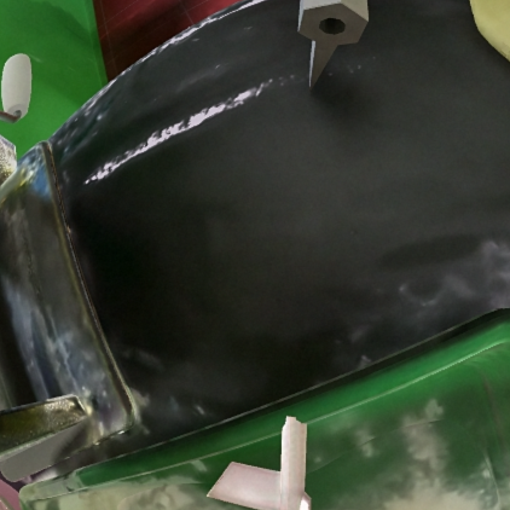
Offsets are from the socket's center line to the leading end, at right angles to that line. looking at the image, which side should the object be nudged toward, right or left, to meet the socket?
right
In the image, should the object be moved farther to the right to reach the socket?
Yes
